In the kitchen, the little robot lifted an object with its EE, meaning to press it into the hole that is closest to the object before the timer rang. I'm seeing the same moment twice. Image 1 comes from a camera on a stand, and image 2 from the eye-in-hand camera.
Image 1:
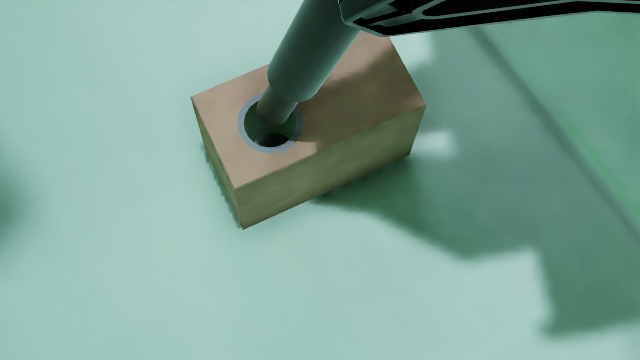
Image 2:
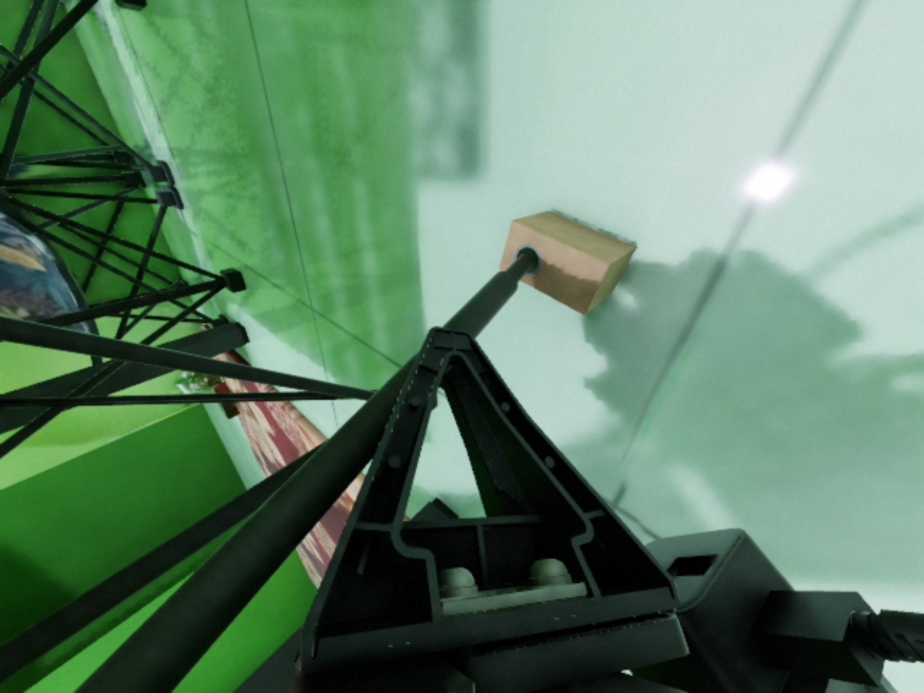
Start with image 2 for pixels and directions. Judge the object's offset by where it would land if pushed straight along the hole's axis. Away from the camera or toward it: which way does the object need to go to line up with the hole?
away

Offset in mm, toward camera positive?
1.6 mm

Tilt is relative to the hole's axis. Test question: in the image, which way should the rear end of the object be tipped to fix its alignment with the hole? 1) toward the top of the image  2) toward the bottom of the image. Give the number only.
1

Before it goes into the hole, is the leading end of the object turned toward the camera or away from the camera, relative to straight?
away

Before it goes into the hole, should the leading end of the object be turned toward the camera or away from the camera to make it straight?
toward

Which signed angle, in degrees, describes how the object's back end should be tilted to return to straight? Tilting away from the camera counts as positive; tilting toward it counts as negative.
+2°
